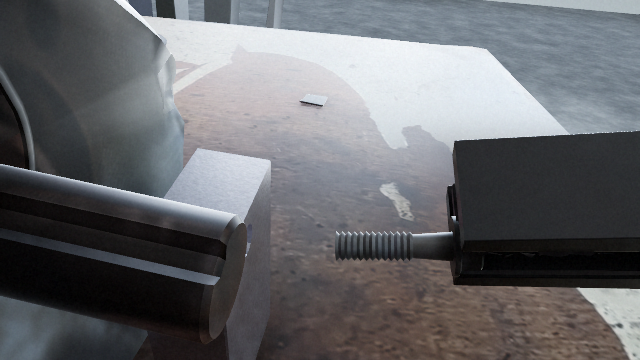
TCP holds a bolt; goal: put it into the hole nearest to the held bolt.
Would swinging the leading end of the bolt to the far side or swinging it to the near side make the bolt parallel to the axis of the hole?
near side

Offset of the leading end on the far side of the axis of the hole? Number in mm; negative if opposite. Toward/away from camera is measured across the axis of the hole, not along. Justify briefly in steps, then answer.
Leading end at [336, 246], hole at [247, 240]
Gap along the axis ≈ 24.0 mm
Pushed straight in, it lands at [250, 230]
Its miss has a component of 0.7 px to the far side
Scale that way ≈ 0.84 px/mm
Offset = 0.7 / 0.84 = 0.8 mm
Answer: +0.8

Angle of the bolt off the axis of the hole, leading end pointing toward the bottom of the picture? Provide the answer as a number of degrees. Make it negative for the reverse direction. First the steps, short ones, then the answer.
Leading end at [336, 246]
30 mm back along its center line: [452, 246]
If it were straight, that would be at [449, 266]
The difference has a component of 20.0 px toward the top of the picture
At about 3.88 px/mm, that's 20.0 / 3.88 = 5.2 mm
Its rear end leans asin(5.2 / 30) = 10° that way, so its leading end points toward the bottom of the picture
Answer: +10

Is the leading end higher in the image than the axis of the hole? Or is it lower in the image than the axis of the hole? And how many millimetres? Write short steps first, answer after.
Leading end at [336, 246], hole at [247, 240]
Gap along the axis ≈ 24.0 mm
Pushed straight in, it lands at [250, 230]
Its miss has a component of 10.9 px toward the top of the picture
Scale that way ≈ 3.72 px/mm
Offset = 10.9 / 3.72 = 2.9 mm
Answer: higher, 2.9 mm

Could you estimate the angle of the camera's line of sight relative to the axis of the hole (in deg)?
77 degrees
